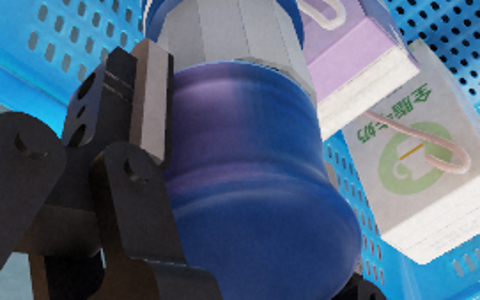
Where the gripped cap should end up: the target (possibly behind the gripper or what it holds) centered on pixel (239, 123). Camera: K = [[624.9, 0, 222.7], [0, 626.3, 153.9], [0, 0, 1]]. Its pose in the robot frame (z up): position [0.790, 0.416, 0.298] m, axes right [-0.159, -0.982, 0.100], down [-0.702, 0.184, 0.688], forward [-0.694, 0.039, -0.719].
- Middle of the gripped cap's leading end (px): [221, 142]
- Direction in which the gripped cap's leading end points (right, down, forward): [-0.09, -0.68, 0.73]
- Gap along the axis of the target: 9.7 mm
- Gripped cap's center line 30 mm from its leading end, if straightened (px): [236, 242]
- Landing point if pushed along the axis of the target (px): [218, 116]

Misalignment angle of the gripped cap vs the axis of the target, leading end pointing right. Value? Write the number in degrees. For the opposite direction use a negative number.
1

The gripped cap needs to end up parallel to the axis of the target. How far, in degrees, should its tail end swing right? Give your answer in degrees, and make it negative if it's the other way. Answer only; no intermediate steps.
1

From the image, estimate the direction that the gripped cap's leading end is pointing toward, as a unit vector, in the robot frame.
[-0.01, -0.01, -1.00]

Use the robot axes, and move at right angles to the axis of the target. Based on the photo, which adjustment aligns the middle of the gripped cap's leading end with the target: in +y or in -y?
-y

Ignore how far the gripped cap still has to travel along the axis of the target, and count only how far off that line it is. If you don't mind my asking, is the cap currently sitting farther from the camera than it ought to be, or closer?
closer

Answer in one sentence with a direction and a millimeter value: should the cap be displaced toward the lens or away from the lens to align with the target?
It should be displaced 3.6 mm away from the lens.

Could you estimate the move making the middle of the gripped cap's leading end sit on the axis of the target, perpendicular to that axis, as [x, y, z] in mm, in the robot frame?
[-3.8, -5.0, 0.0]

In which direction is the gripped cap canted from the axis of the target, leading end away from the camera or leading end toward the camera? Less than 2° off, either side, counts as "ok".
ok

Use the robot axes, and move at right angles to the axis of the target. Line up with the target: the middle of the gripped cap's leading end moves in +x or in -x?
-x
